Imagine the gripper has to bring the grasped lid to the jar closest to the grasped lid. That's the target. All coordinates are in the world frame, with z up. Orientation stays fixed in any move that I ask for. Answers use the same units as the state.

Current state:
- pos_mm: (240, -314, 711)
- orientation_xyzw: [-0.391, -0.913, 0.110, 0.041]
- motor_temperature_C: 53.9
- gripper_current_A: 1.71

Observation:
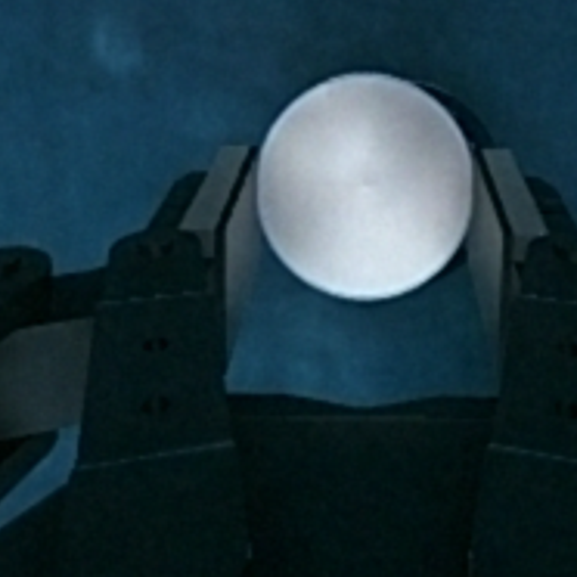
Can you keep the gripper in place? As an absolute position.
(240, -314, 711)
